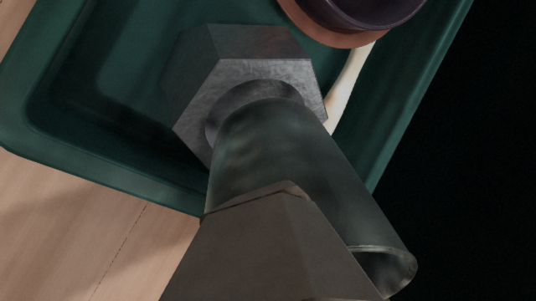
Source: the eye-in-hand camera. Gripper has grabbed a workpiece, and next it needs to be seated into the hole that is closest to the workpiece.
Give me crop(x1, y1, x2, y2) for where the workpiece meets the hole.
crop(90, 0, 390, 300)
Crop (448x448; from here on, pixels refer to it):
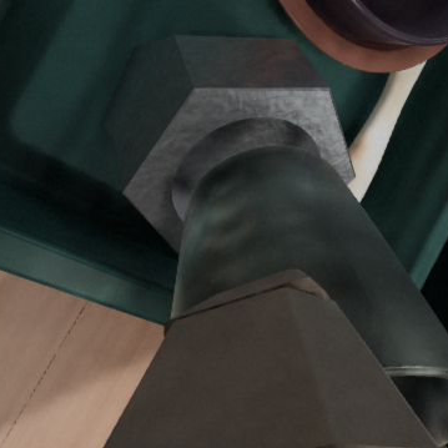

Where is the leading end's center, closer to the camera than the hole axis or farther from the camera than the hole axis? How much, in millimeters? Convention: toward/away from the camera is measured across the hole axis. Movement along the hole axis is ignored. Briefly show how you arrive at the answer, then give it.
Leading end at [265, 206], hole at [249, 185]
Gap along the axis ≈ 32.4 mm
Pushed straight in, it lands at [241, 151]
Its miss has a component of 34.3 px closer to the camera
Scale that way ≈ 1.84 px/mm
Offset = 34.3 / 1.84 = 18.6 mm
Final answer: 18.6 mm closer

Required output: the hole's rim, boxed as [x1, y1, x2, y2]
[172, 117, 321, 239]

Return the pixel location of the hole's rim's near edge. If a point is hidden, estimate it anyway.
[223, 125]

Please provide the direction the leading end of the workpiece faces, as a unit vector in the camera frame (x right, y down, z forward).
[-0.17, -0.73, 0.66]

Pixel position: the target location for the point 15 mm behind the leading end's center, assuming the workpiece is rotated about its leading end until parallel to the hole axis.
[278, 236]

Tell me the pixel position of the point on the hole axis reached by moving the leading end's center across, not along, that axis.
[272, 239]
